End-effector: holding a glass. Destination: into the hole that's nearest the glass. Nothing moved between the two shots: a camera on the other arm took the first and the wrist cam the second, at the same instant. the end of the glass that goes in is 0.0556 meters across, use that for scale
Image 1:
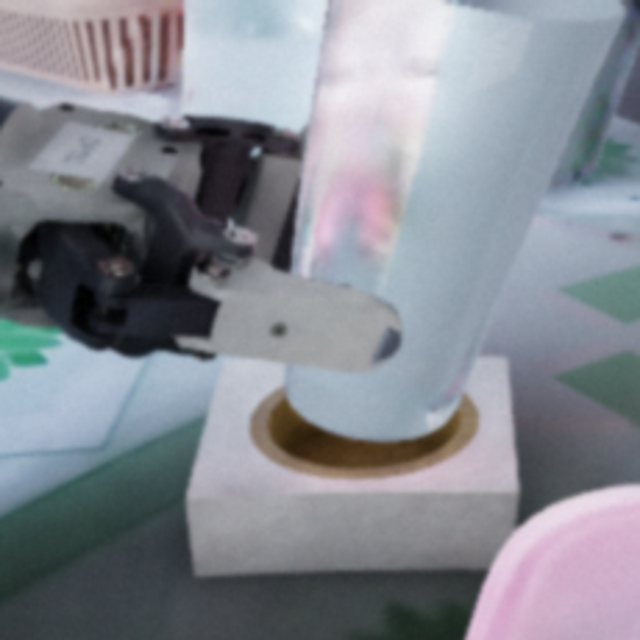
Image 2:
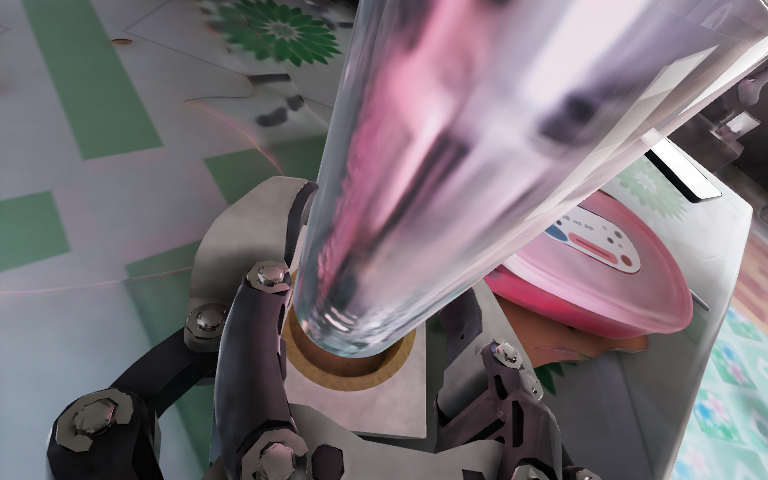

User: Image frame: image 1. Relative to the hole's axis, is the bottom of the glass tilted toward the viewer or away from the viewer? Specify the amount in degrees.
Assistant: 4.5 degrees away

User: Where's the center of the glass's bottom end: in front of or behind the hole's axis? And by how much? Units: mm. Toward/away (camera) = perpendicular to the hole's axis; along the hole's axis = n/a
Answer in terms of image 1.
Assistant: 2.4 mm behind

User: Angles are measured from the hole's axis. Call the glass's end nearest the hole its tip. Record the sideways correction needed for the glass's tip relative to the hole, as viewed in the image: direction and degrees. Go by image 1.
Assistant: Right, 8.5°

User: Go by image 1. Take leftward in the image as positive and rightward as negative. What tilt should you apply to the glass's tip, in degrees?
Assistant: -8.5°

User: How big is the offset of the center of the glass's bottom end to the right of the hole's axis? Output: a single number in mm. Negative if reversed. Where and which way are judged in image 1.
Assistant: 1.6

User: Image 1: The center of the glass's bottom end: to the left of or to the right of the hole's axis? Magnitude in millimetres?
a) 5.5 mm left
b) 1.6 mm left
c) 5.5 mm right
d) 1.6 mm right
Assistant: d
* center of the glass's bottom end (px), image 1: (370, 394)
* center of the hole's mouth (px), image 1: (364, 418)
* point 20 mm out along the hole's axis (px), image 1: (366, 360)
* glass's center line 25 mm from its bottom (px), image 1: (385, 325)
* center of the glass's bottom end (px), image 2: (349, 304)
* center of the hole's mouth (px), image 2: (350, 313)
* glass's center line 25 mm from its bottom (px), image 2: (368, 274)
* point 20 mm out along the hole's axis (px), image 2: (361, 297)
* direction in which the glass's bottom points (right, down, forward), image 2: [-0.39, 0.62, 0.68]
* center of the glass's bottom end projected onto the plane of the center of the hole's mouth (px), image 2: (346, 309)
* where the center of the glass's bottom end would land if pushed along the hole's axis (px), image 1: (369, 413)
